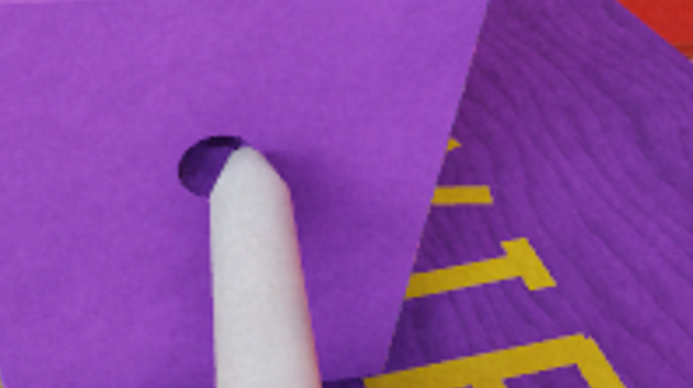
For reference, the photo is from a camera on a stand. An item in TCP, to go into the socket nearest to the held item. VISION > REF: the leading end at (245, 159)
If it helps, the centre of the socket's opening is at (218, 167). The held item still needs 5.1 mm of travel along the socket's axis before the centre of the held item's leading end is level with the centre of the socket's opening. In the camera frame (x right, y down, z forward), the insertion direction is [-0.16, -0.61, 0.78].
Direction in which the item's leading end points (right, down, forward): [-0.03, -0.62, 0.78]
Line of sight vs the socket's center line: 42 degrees
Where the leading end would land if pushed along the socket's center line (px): (237, 130)
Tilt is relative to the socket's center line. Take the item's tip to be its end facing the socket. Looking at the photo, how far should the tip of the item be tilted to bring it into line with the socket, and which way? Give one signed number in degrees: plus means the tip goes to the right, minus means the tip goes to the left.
-7°
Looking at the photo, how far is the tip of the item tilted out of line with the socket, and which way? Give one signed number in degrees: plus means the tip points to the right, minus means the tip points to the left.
7°
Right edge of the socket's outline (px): (258, 156)
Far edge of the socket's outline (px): (226, 195)
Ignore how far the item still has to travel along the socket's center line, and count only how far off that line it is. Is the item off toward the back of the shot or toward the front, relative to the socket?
Toward the front
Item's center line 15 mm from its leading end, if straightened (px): (277, 268)
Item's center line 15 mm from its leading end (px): (256, 270)
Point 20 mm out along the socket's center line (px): (252, 307)
